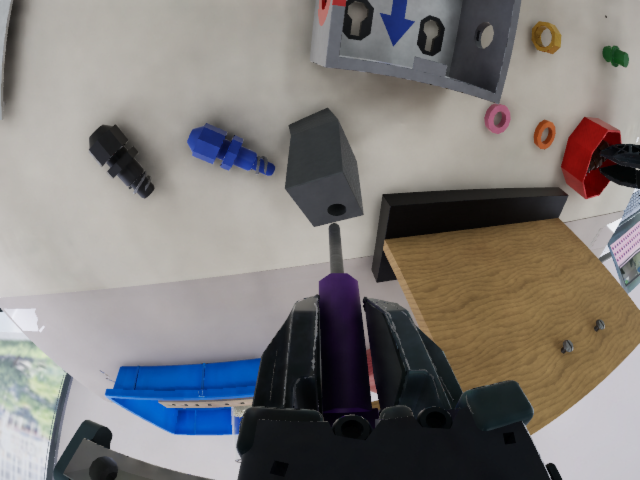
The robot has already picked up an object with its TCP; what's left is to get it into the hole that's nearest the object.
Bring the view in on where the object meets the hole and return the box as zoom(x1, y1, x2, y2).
zoom(290, 200, 400, 310)
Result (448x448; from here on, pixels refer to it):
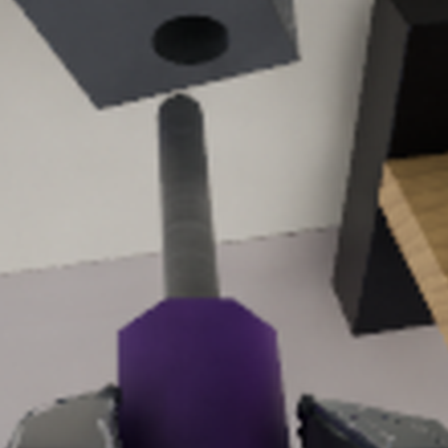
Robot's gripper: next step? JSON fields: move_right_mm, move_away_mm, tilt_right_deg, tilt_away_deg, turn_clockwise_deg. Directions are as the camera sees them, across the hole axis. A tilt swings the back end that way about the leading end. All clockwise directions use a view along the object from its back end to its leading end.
{"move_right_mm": 2.0, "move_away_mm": 0.0, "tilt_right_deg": -1, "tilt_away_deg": 18, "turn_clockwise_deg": 0}
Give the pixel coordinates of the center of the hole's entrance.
[191, 40]
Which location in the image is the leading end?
[179, 103]
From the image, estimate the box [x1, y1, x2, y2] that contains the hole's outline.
[151, 15, 230, 64]
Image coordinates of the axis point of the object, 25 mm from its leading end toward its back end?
[188, 236]
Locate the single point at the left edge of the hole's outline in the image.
[151, 42]
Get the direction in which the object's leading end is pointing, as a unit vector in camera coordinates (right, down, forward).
[0.00, -0.64, 0.77]
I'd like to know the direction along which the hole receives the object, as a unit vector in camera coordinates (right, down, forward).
[0.00, -0.84, 0.54]
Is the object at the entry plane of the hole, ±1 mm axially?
no
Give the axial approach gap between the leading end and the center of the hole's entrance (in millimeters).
10
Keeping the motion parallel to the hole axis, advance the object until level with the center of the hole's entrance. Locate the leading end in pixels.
[176, 41]
